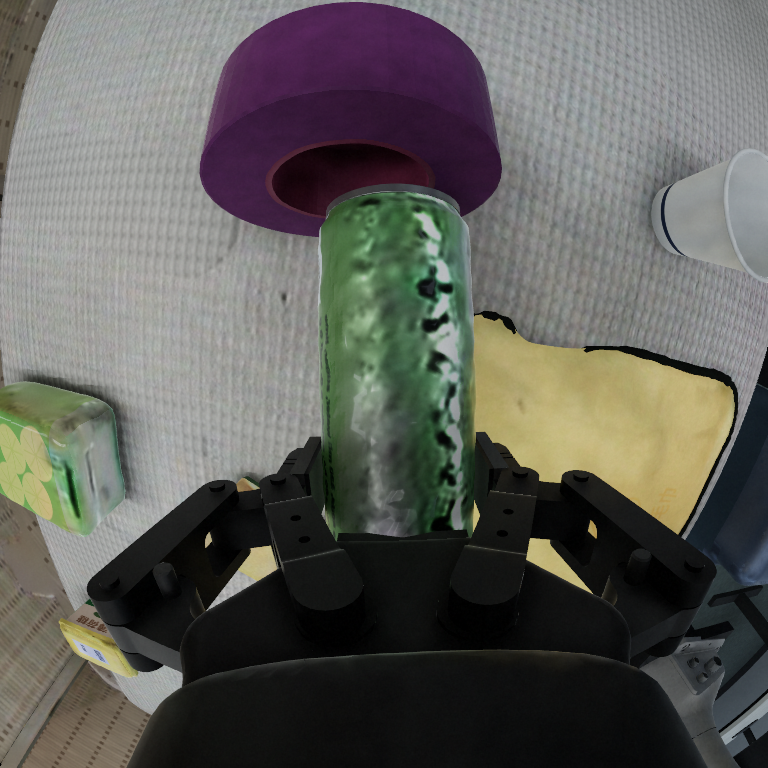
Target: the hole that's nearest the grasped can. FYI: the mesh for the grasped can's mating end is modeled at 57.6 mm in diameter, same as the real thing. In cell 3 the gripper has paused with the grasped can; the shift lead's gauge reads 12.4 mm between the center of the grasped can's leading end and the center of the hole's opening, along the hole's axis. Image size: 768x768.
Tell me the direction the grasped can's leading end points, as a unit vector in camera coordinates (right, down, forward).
[-0.02, -1.00, -0.03]
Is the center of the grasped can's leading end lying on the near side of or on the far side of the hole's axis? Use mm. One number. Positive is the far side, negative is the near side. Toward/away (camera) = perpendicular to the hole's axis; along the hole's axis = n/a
0.0
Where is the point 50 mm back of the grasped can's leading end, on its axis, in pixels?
(396, 340)
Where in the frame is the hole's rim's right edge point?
(428, 187)
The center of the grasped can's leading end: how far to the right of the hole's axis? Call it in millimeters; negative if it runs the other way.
16.6
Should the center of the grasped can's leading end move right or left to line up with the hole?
left
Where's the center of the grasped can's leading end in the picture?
(392, 213)
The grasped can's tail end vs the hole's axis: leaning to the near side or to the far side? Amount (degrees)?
far side, 1°
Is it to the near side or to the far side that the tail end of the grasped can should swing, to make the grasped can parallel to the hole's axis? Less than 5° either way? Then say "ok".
ok
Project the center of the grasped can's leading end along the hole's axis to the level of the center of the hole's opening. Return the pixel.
(392, 186)
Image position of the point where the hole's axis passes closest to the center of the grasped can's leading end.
(350, 214)
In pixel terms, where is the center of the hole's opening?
(350, 186)
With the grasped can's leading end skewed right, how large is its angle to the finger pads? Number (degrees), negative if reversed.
0
